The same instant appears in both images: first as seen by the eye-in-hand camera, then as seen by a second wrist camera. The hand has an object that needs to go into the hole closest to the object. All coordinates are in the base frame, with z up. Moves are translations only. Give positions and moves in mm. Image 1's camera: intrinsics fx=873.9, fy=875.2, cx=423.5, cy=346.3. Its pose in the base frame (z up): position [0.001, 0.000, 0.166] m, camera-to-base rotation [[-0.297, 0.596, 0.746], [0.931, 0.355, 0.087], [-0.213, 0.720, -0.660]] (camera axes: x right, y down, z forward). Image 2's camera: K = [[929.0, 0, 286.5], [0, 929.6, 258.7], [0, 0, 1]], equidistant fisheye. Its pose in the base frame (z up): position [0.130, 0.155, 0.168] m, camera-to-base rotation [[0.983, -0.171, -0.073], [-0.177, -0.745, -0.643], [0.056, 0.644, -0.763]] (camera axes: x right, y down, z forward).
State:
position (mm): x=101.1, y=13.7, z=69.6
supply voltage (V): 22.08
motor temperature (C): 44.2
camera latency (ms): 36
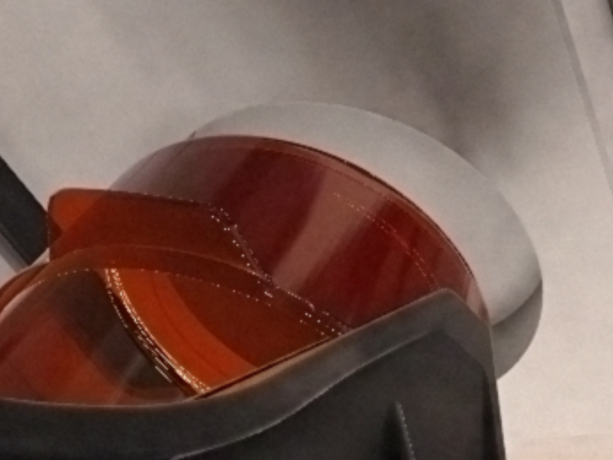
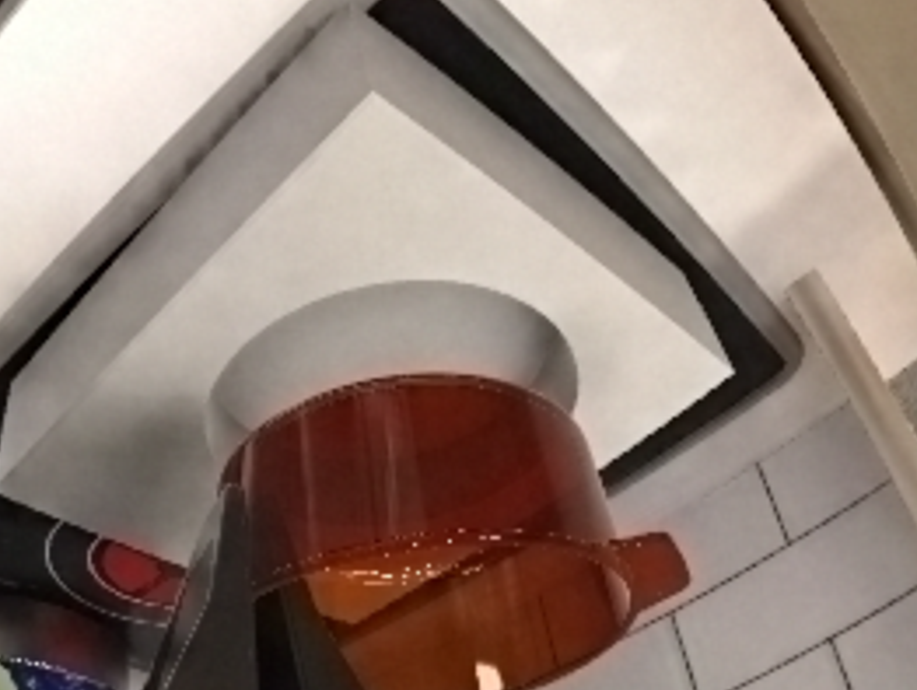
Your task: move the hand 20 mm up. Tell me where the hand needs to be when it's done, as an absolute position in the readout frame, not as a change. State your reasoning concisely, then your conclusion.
Now at x=101.1, y=13.7, z=69.6
Move by x=0.0, y=0.0, z=20.0
x: 101.1 + 0.0 = 101.1
y: 13.7 + 0.0 = 13.7
z: 69.6 + 20.0 = 89.6
Answer: x=101.1, y=13.7, z=89.6
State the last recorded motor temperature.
44.2 C
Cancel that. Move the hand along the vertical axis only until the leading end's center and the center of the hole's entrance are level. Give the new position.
x=101.1, y=13.7, z=57.2
